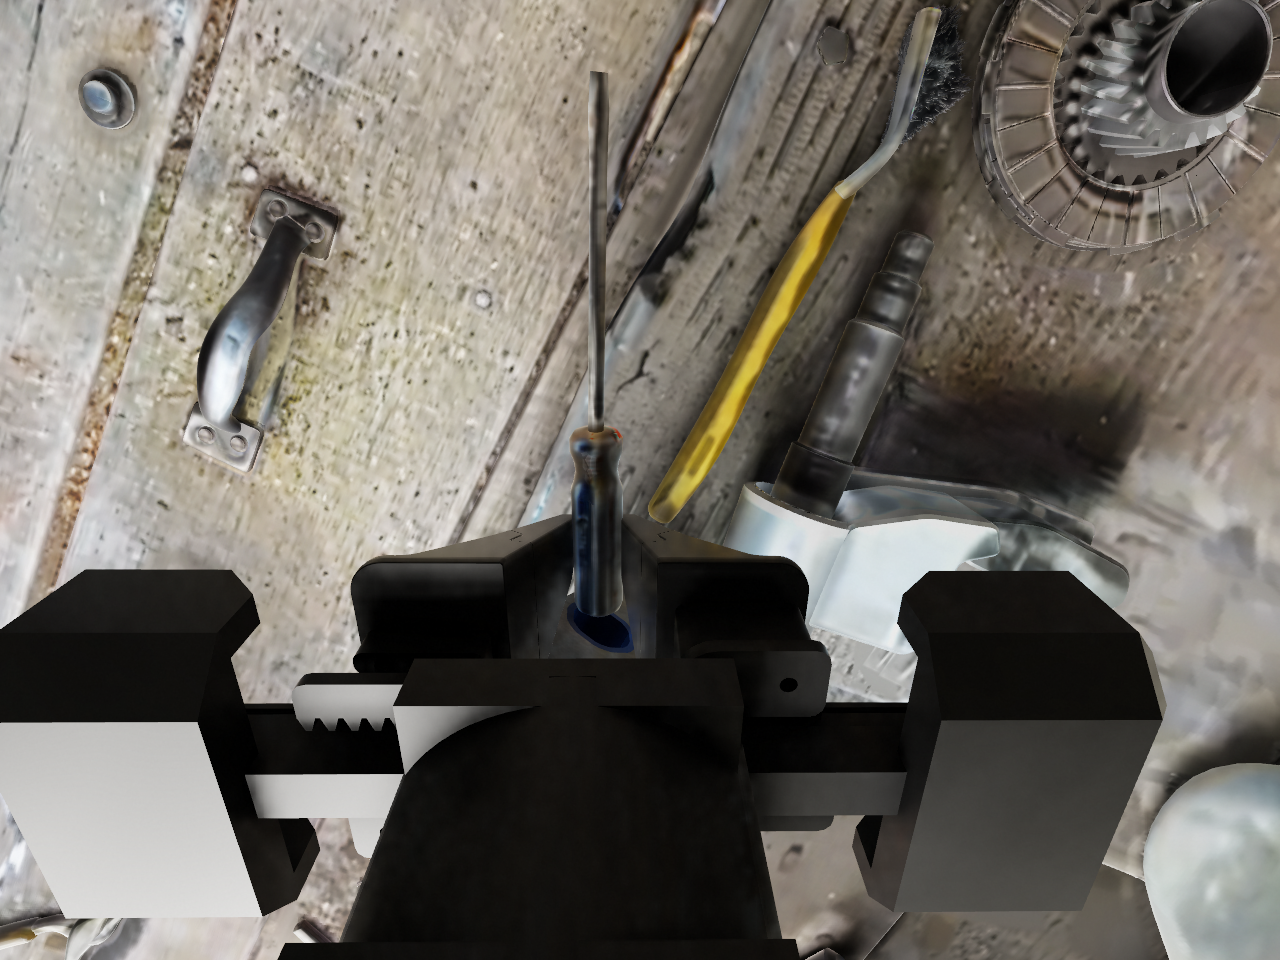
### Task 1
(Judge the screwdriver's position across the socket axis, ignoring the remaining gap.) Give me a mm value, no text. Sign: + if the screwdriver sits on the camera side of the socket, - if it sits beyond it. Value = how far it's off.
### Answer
1.2
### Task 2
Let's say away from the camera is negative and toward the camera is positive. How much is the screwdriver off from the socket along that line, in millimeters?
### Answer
+1.2 mm
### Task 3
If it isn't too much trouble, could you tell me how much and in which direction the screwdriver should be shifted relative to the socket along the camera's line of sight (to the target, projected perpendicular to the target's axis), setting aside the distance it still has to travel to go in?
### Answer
1.2 mm away from the camera
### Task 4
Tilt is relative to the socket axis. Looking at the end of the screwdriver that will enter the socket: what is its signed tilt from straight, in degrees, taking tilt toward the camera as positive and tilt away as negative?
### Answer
-11°
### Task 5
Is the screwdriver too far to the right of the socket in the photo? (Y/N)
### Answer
N
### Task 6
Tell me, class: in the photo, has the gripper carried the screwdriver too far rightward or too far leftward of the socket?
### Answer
It has carried it too far leftward.
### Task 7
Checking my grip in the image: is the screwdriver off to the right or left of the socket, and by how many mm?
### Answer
Left, 3.4 mm
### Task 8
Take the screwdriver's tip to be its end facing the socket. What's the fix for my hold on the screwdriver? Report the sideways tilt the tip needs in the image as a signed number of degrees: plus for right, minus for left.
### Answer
-25°
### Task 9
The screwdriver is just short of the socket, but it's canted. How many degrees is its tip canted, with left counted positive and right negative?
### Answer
-25°
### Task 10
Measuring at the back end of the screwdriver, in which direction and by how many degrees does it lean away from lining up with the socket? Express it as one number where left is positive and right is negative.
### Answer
+25°
